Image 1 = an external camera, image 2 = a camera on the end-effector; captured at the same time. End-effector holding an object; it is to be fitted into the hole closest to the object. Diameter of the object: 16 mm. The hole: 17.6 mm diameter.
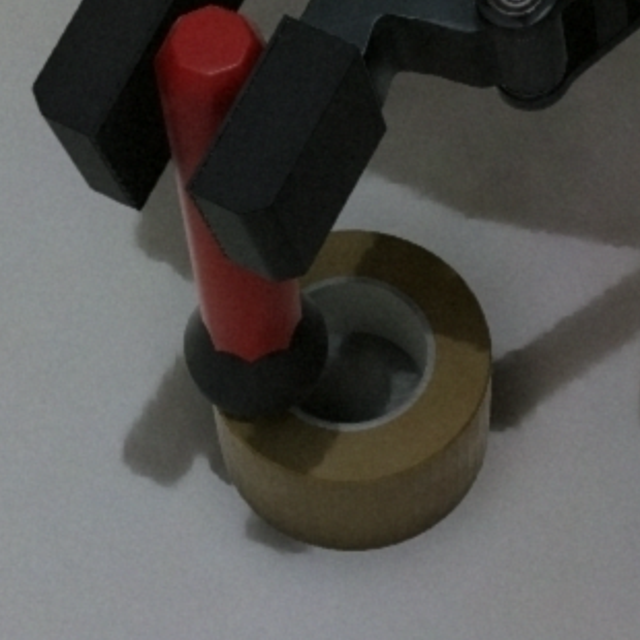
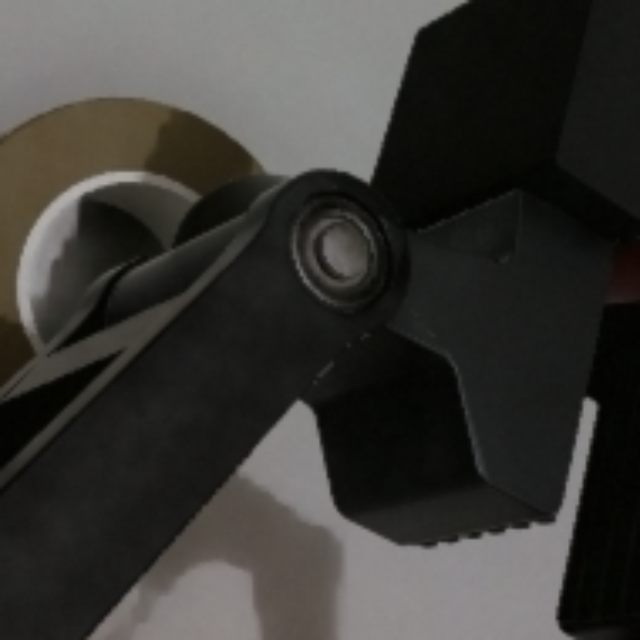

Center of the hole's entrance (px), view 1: (348, 352)
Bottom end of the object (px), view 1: (257, 353)
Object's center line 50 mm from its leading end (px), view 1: (220, 102)
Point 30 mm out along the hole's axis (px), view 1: (338, 217)
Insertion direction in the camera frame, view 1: [0.07, 0.40, 0.91]
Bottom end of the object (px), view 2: (257, 271)
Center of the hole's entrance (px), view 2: (136, 288)
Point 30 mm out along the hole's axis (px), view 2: (307, 254)
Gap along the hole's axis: 1.6 mm
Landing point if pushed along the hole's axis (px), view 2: (248, 272)
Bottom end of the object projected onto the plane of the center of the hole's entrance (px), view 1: (258, 359)
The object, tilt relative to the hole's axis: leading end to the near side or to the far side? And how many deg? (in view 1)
Near side, 0.8°
